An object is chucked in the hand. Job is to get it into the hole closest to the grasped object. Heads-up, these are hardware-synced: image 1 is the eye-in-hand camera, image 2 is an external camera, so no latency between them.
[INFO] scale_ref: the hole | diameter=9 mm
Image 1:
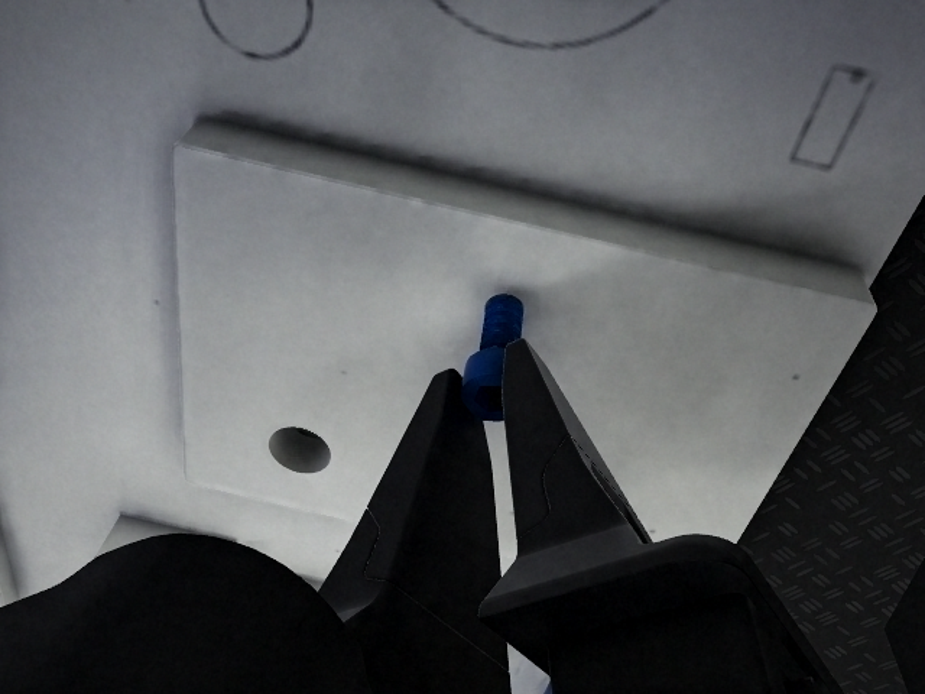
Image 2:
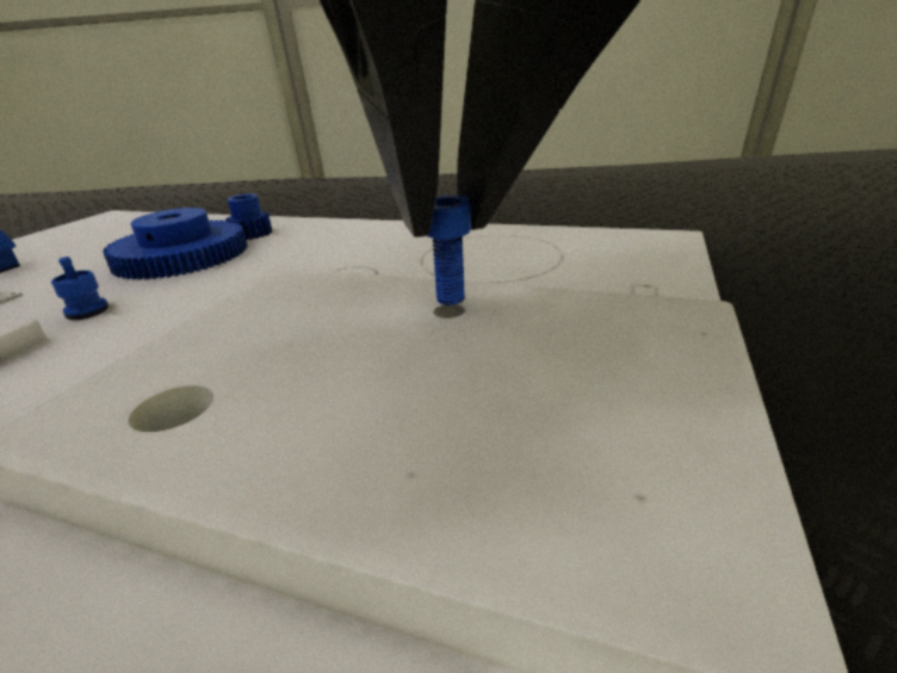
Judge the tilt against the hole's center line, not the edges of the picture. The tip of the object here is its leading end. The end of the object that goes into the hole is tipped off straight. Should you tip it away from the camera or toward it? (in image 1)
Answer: away

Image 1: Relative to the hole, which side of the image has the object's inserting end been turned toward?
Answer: Left

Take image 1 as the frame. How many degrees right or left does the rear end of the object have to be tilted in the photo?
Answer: 2° left.

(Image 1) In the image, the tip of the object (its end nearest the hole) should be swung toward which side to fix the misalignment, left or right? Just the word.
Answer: right

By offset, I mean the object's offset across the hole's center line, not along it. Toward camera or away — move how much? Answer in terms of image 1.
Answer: 2.5 mm away from the camera.
